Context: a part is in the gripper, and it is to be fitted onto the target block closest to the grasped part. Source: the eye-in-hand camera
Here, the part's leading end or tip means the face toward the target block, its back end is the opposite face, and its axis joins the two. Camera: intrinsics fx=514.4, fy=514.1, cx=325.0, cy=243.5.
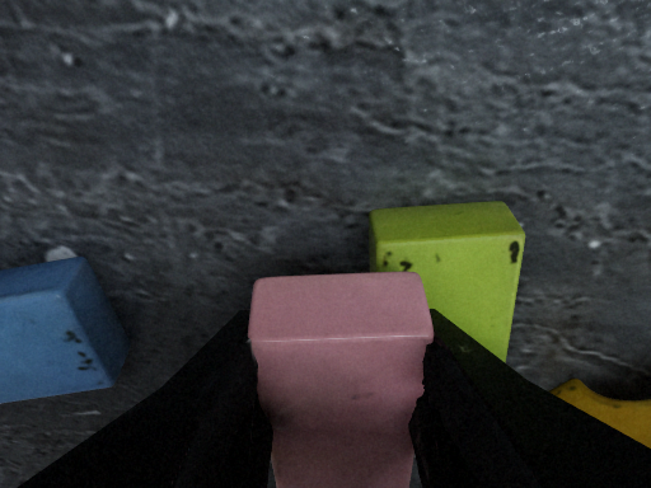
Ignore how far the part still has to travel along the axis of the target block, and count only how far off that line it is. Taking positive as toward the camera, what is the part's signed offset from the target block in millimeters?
+5 mm
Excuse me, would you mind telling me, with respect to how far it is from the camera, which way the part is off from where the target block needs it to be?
Too near the camera
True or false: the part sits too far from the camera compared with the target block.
False
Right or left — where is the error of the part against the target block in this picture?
Left
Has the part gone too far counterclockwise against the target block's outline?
No
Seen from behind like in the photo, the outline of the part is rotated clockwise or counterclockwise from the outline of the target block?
clockwise
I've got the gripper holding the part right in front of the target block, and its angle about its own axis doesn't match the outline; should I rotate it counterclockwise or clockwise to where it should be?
Rotate it 2° counterclockwise.
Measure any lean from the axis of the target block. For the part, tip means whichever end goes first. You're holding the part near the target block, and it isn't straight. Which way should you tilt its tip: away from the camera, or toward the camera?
away
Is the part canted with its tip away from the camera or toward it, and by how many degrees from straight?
Tip toward the camera, 9°
